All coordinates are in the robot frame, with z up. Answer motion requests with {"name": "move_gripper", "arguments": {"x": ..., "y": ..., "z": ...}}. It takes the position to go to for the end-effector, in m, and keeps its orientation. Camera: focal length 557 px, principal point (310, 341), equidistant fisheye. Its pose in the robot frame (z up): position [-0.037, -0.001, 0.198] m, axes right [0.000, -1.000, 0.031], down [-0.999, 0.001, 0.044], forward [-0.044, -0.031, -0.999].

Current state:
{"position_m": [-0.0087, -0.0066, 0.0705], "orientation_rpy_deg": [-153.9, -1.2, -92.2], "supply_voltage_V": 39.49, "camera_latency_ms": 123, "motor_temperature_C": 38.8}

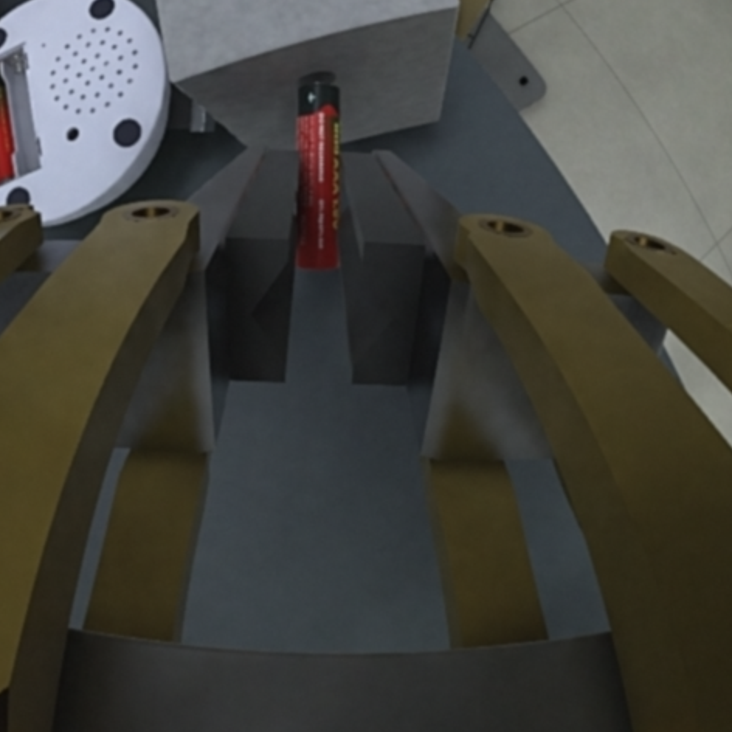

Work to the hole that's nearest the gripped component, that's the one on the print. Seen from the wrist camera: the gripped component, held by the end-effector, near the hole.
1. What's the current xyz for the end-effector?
[-0.0087, -0.0066, 0.0705]
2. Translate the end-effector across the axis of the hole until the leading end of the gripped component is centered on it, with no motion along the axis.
{"name": "move_gripper", "arguments": {"x": -0.0086, "y": -0.0070, "z": 0.0624}}
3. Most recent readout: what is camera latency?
123 ms
